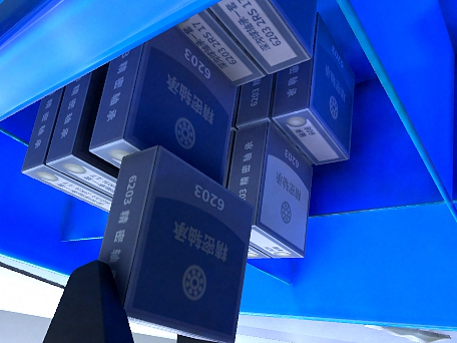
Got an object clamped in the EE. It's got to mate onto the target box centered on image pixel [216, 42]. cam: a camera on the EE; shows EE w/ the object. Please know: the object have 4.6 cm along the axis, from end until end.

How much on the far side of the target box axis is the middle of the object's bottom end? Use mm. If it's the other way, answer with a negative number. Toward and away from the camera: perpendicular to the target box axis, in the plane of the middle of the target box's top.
7.5
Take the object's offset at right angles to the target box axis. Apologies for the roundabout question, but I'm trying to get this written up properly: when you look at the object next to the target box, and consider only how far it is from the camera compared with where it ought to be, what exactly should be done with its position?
Move it closer to the camera
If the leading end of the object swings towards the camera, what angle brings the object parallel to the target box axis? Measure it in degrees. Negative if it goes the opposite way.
0
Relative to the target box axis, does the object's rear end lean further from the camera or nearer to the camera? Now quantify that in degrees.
0°
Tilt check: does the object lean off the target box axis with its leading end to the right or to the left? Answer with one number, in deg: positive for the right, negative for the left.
1
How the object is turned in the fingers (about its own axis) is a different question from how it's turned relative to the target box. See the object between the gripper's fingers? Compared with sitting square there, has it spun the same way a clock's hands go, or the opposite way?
It has spun the opposite way to a clock's hands, by 7°.
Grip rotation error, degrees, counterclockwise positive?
+7°
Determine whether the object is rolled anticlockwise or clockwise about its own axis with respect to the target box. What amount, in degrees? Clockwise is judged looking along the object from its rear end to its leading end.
3° anticlockwise
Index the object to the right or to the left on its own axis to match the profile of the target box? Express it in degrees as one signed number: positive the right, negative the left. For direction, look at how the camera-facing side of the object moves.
3
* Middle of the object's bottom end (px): (193, 182)
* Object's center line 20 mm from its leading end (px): (181, 243)
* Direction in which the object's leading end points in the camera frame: [0.19, -0.95, 0.25]
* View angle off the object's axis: 67°
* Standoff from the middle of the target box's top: 45.9 mm
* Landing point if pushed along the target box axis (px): (213, 58)
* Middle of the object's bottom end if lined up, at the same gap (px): (194, 172)
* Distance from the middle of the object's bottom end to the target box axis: 7.5 mm
